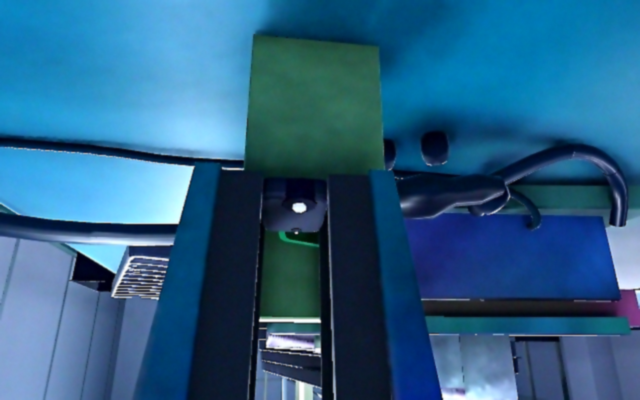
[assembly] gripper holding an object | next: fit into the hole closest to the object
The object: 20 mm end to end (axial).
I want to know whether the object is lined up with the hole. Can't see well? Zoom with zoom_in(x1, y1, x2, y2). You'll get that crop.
zoom_in(180, 140, 380, 340)
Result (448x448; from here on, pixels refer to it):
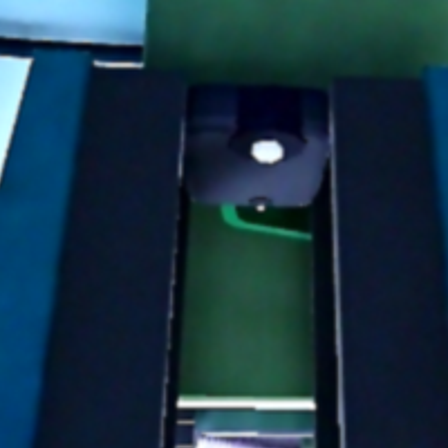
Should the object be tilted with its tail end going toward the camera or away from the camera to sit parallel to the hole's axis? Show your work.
Leading end at (250, 191)
10 mm back along its center line: (254, 150)
If it were straight, that would be at (257, 162)
The difference has a component of 10.4 px away from the camera
At about 10.66 px/mm, that's 10.4 / 10.66 = 1.0 mm
Its tail end leans asin(1.0 / 10) = 6° that way, so its leading end points toward the camera
Answer: Toward
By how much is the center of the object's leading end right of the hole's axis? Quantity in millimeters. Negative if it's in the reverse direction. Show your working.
Leading end at (250, 191), hole at (307, 203)
Gap along the axis ≈ 2.6 mm
Pushed straight in, it lands at (249, 197)
Its miss has a component of 56.7 px left
Scale that way ≈ 9.72 px/mm
Offset = 56.7 / 9.72 = 5.8 mm
Answer: -5.8
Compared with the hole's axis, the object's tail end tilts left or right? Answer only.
Left
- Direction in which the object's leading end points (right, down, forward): [-0.10, 0.42, 0.90]
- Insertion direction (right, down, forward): [-0.13, 0.32, 0.94]
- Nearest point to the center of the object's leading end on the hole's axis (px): (310, 197)
